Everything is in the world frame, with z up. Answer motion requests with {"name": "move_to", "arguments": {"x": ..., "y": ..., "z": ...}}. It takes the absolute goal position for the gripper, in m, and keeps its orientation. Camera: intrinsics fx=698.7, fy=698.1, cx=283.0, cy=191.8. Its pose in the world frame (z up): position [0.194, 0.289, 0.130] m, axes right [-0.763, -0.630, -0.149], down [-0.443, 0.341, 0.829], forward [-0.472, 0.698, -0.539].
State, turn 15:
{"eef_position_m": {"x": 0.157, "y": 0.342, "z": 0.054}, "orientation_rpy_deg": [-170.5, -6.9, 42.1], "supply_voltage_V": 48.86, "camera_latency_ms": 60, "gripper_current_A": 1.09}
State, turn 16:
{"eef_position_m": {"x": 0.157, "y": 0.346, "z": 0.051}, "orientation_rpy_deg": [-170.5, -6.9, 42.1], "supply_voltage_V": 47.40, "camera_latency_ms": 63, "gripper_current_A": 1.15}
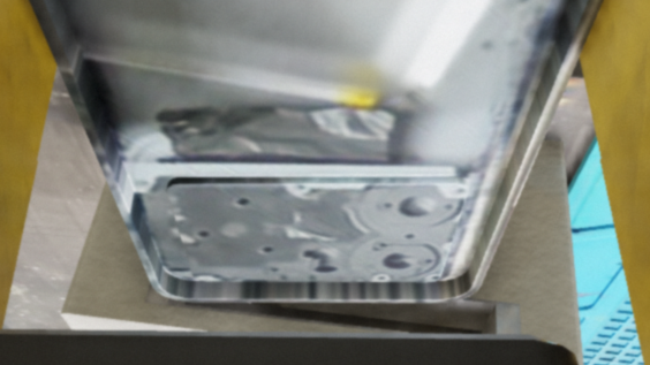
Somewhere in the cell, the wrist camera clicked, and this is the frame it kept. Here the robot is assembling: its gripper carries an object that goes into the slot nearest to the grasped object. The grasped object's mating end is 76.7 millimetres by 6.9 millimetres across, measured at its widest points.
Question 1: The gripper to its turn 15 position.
{"name": "move_to", "arguments": {"x": 0.157, "y": 0.342, "z": 0.054}}

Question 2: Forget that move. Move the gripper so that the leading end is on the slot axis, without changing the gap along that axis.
{"name": "move_to", "arguments": {"x": 0.154, "y": 0.343, "z": 0.053}}

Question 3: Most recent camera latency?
63 ms
